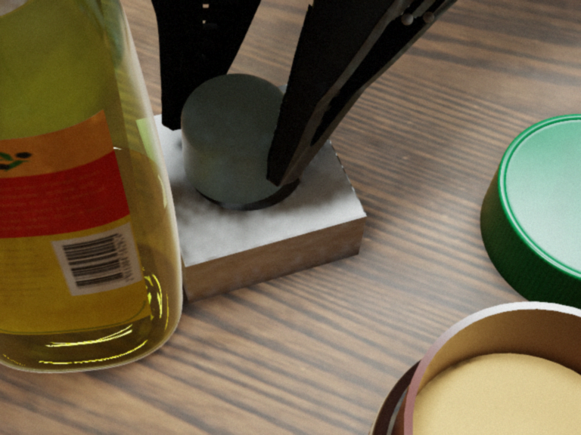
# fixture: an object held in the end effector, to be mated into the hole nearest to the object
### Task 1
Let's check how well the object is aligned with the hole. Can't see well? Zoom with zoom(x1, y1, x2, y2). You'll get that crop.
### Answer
zoom(60, 20, 320, 280)
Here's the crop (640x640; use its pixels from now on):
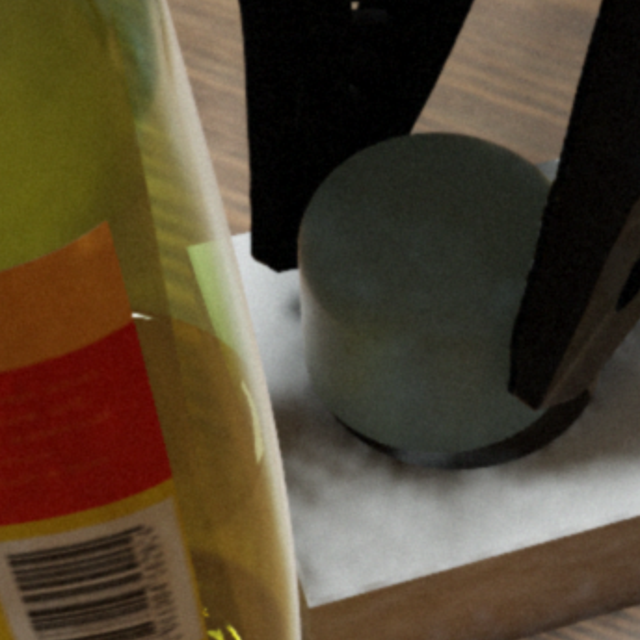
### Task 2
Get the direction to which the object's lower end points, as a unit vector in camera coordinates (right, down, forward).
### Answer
[-0.05, 0.56, 0.82]
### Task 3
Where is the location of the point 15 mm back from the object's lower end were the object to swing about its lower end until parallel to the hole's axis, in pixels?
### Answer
[438, 269]
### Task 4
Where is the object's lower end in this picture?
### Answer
[438, 344]
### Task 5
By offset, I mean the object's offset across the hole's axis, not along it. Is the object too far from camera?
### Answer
No
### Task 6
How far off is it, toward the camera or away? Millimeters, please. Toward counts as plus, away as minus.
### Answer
+0.6 mm
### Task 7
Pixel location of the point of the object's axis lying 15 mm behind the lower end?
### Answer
[438, 267]
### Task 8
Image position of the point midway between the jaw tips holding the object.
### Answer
[419, 323]
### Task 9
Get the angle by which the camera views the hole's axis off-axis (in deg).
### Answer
37 deg
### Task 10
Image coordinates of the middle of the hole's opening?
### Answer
[456, 349]
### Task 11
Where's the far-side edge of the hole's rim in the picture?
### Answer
[456, 237]
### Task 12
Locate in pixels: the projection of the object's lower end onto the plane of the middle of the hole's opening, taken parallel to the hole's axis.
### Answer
[438, 352]
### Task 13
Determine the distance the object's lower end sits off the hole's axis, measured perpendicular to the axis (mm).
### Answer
2.4 mm
